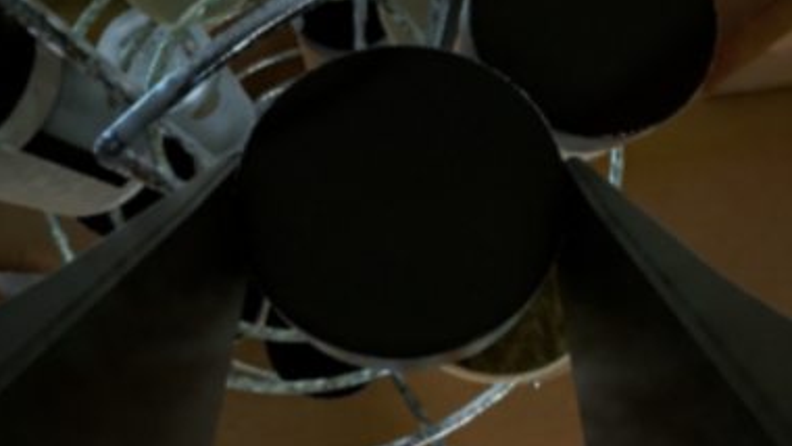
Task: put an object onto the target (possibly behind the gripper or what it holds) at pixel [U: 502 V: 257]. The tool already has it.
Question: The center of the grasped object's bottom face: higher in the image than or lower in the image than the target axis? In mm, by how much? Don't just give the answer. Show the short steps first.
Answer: Leading end at [403, 215], target at [502, 257]
Gap along the axis ≈ 16.1 mm
Pushed straight on, it lands at [398, 225]
Its miss has a component of 31.7 px up in the image
Scale that way ≈ 5.78 px/mm
Offset = 31.7 / 5.78 = 5.5 mm
Final answer: 5.5 mm higher
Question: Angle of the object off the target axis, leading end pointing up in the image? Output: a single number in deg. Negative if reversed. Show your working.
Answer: Leading end at [403, 215]
10 mm back along its center line: [401, 191]
If it were straight, that would be at [406, 207]
The difference has a component of 16.9 px up in the image
At about 7.32 px/mm, that's 16.9 / 7.32 = 2.3 mm
Its rear end leans asin(2.3 / 10) = 13° that way, so its leading end points down in the image
Final answer: -13
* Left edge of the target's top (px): [390, 257]
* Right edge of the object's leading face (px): [552, 213]
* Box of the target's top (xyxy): [392, 148, 610, 372]
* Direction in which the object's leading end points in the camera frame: [0.00, 0.41, 0.91]
